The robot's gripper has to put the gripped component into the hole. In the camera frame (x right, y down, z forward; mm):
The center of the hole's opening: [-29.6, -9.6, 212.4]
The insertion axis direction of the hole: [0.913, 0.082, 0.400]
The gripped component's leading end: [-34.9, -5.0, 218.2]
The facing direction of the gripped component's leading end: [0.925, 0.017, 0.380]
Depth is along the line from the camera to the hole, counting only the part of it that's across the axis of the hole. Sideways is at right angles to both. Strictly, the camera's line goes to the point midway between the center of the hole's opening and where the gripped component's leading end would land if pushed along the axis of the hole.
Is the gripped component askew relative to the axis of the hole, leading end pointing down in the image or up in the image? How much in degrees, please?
up, 3.8°
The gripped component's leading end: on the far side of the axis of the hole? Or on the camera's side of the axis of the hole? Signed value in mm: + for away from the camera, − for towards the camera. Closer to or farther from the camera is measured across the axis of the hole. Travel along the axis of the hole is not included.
+7
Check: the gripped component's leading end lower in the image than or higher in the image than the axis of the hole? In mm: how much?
lower, 5 mm
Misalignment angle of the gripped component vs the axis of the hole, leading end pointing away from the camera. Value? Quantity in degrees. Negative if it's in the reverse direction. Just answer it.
-1.1
